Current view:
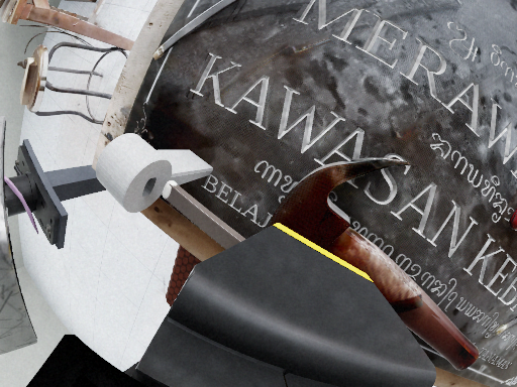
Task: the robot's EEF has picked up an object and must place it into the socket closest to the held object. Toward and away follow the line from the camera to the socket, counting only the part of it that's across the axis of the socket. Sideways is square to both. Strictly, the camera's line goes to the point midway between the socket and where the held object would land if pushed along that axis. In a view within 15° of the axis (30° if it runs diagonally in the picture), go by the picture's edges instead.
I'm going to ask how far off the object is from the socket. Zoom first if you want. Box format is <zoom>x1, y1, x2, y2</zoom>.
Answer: <zoom>130, 130, 240, 240</zoom>
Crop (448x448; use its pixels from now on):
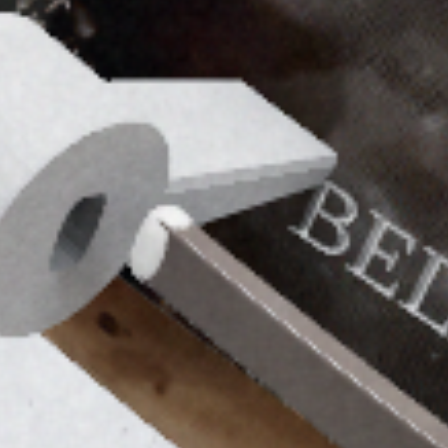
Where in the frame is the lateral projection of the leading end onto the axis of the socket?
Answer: (123, 276)
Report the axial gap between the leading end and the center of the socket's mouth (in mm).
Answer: 9 mm
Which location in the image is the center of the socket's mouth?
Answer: (77, 233)
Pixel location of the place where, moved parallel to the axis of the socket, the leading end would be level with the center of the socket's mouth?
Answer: (99, 191)
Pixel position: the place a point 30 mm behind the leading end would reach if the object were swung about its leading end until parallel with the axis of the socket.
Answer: (343, 398)
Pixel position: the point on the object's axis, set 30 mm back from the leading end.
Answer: (342, 396)
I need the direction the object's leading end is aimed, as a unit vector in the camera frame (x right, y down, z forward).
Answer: [-0.80, -0.58, 0.16]
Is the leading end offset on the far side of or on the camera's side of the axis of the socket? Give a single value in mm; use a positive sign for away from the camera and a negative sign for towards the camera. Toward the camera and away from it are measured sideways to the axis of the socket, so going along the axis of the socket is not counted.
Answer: -3
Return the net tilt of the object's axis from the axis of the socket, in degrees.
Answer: 2.0°
